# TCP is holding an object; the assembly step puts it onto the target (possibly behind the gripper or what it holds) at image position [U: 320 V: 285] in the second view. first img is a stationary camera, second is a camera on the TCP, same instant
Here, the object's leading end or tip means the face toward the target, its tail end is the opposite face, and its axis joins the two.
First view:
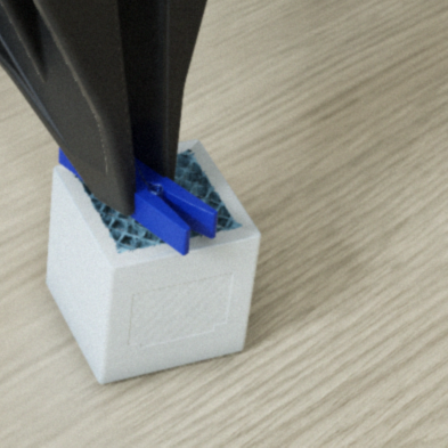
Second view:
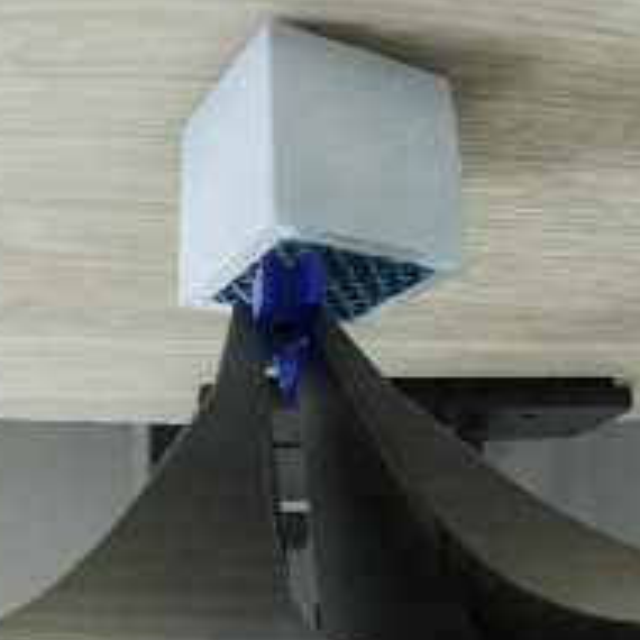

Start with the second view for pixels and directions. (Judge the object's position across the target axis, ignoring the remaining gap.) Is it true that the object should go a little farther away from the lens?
Yes

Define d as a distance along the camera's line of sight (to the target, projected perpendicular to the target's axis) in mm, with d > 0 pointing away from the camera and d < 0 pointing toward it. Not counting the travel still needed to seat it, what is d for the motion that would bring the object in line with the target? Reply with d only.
0.8

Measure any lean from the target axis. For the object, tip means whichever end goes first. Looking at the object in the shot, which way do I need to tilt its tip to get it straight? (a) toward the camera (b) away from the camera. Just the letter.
a

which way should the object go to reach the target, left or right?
right

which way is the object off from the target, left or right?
left
